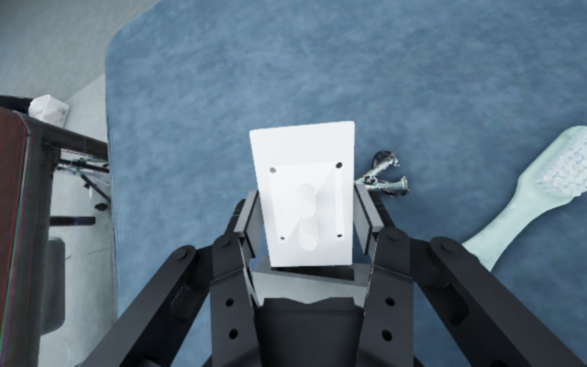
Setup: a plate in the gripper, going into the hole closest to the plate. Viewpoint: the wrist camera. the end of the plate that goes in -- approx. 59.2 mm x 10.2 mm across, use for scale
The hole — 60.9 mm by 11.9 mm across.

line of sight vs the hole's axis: 51°
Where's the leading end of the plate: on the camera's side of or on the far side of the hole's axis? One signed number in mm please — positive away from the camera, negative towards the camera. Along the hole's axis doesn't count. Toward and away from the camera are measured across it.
3.8
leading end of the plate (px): (310, 261)
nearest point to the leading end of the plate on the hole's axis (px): (310, 264)
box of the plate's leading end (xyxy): [271, 255, 352, 267]
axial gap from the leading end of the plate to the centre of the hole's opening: 4.3 mm
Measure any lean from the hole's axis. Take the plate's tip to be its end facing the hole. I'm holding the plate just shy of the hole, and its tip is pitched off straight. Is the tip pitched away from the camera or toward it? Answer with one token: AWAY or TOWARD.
AWAY
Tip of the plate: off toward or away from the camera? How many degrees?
Away, 6°
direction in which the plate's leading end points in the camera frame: [0.09, 0.94, 0.33]
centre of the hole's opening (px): (311, 269)
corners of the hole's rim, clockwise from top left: (275, 260), (354, 268), (354, 281), (270, 270)
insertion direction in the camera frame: [0.08, 0.97, 0.24]
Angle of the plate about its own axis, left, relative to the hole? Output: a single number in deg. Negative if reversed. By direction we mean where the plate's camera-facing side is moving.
-12
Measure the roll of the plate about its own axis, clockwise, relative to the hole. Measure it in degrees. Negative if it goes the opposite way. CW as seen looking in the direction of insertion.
-12
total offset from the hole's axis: 3.8 mm
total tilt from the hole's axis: 6°
